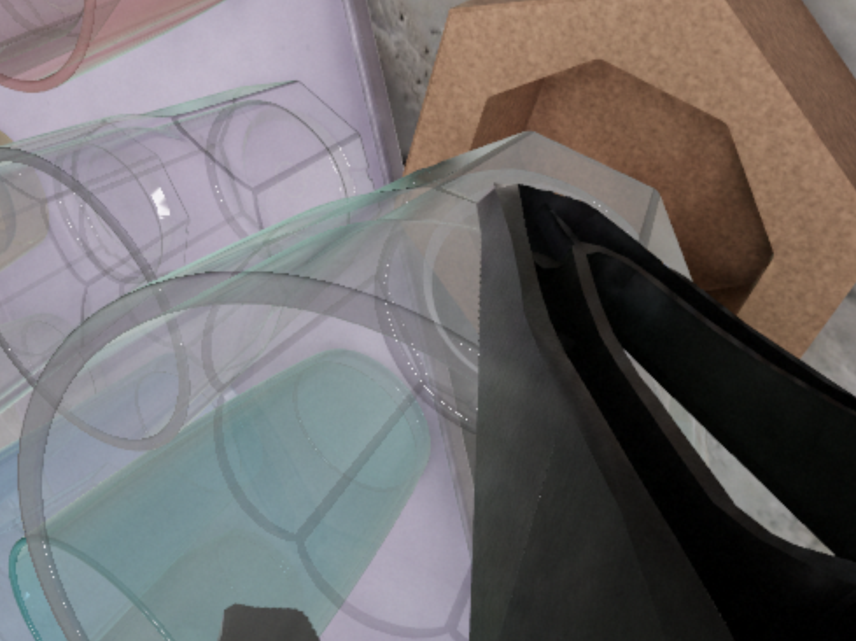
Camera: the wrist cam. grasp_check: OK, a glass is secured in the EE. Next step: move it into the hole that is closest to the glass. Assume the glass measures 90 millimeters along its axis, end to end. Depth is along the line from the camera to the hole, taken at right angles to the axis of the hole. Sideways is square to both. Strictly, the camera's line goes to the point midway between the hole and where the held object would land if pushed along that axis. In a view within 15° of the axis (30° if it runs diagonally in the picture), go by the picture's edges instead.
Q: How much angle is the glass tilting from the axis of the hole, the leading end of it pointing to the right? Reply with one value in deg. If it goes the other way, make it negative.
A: -5
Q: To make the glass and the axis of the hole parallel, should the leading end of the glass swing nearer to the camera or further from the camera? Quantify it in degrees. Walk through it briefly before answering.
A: If it were straight, the glass would be seen about 40° from end-on
It's seen about 29° from end-on
Its back end leans 40 - 29 = 11° nearer to the camera, so its leading end points further from the camera
Answer: 11 degrees nearer
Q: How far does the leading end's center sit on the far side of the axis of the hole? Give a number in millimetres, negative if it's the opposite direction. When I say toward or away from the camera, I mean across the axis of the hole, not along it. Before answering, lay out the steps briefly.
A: Leading end at (531, 292), hole at (598, 224)
Gap along the axis ≈ 28.2 mm
Pushed straight in, it lands at (588, 233)
Its miss has a component of 13.6 px further from the camera
Scale that way ≈ 3.79 px/mm
Offset = 13.6 / 3.79 = 3.6 mm
Answer: +3.6
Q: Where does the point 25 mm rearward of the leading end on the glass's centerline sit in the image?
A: (493, 350)
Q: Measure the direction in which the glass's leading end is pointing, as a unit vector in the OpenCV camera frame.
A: [0.35, -0.35, 0.87]
